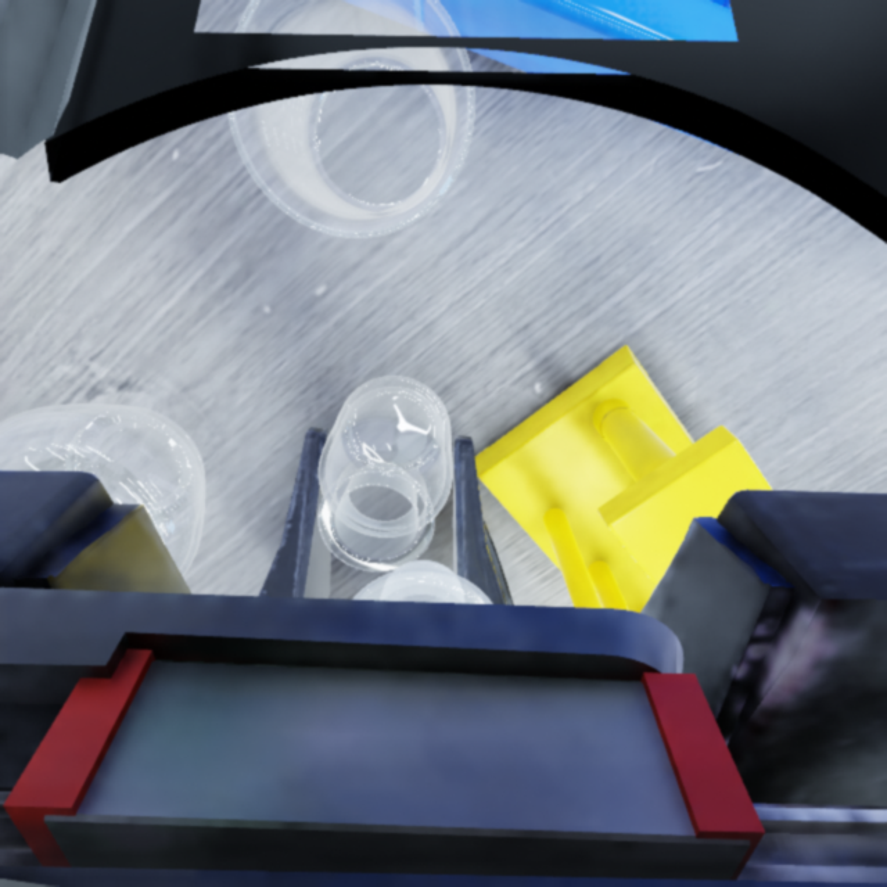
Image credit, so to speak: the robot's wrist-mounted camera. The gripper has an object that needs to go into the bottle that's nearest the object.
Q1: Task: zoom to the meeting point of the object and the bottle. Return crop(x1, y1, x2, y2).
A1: crop(270, 410, 540, 680)
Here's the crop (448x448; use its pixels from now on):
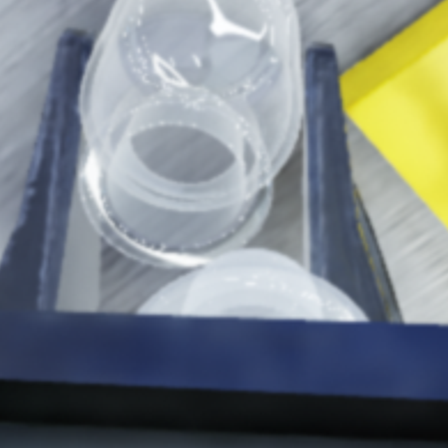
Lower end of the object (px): (252, 307)
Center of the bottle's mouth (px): (175, 188)
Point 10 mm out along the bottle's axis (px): (169, 220)
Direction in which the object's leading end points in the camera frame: [-0.02, -0.30, 0.95]
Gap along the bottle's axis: 15.7 mm
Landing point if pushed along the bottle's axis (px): (254, 252)
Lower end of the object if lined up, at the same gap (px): (165, 239)

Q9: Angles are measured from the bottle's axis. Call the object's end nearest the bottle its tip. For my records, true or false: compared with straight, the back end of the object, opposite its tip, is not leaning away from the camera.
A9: True

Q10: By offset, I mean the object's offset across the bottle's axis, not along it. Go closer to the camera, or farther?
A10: Closer.

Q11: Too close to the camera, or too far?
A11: Too far.
